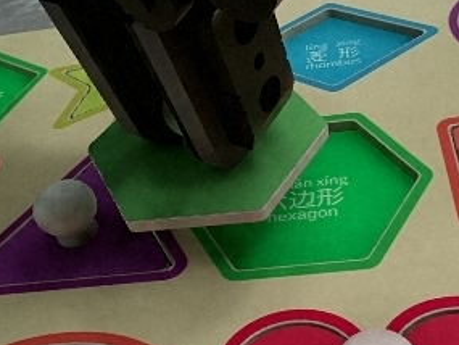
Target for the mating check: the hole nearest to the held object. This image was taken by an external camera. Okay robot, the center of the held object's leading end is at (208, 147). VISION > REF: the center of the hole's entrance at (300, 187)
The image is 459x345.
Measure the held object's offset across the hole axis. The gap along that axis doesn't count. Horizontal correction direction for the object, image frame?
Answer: right
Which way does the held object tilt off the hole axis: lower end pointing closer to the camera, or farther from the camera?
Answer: Farther
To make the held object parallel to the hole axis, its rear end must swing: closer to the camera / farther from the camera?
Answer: Farther
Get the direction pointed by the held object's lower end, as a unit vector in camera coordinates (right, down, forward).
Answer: [0.15, 0.69, 0.71]
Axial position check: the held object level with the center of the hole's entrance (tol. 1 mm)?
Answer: No
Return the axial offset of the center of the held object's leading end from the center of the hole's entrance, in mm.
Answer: 15 mm
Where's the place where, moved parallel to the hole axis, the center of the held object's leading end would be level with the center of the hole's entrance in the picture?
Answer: (223, 199)
